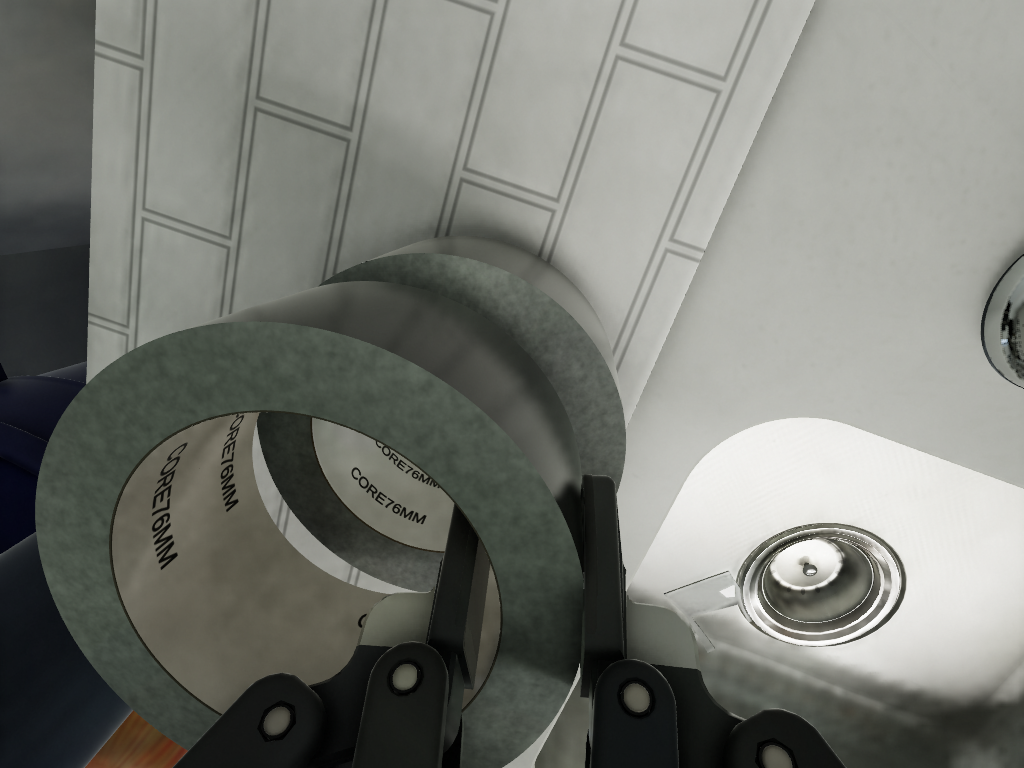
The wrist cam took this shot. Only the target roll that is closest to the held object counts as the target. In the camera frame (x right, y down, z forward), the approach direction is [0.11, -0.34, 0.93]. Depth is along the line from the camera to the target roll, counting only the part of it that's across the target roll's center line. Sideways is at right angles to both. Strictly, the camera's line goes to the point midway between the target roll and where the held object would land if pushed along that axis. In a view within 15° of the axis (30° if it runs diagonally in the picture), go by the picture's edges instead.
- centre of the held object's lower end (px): (386, 478)
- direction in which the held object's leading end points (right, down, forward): [0.11, -0.31, 0.94]
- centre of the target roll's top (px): (435, 444)
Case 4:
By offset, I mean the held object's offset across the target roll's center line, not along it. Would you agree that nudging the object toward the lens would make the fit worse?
No
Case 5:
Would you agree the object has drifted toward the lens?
No
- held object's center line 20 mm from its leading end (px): (359, 518)
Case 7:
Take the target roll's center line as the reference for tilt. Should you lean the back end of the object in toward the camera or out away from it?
away
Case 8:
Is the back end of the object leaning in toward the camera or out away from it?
toward
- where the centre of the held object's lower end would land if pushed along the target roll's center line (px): (403, 451)
